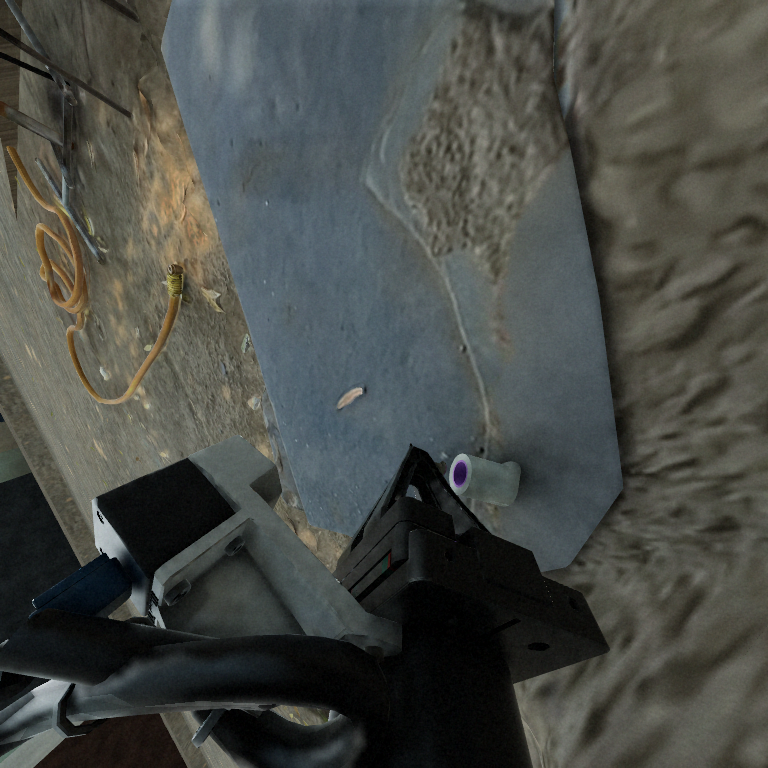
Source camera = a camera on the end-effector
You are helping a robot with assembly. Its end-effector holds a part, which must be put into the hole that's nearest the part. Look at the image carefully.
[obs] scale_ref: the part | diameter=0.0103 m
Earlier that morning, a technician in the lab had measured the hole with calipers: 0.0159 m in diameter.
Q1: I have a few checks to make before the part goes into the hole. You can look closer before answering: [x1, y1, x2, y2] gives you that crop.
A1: [390, 430, 490, 530]
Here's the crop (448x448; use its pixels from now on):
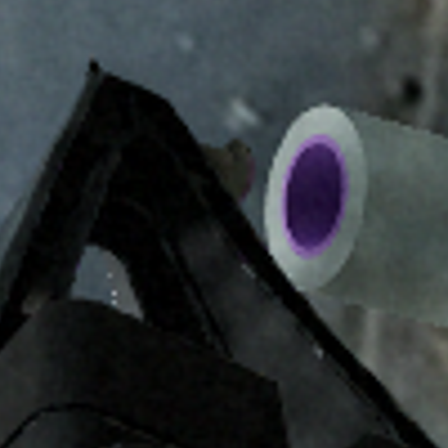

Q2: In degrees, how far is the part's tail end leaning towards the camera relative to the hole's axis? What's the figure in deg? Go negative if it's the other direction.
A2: 0
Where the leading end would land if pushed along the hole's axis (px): (301, 190)
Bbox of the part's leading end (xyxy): [226, 142, 260, 209]
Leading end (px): (243, 175)
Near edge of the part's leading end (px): (259, 179)

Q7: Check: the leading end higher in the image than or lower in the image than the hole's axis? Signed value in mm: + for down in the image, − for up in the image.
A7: -0.2

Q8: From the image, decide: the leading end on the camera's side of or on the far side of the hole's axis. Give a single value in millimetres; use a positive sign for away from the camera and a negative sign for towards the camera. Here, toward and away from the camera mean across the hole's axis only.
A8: 3.4

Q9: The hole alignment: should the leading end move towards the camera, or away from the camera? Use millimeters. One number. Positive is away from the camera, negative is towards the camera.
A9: -3.4
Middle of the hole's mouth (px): (312, 195)
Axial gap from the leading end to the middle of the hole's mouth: 10.2 mm
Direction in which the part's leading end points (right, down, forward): [0.94, 0.29, 0.20]
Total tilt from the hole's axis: 1°
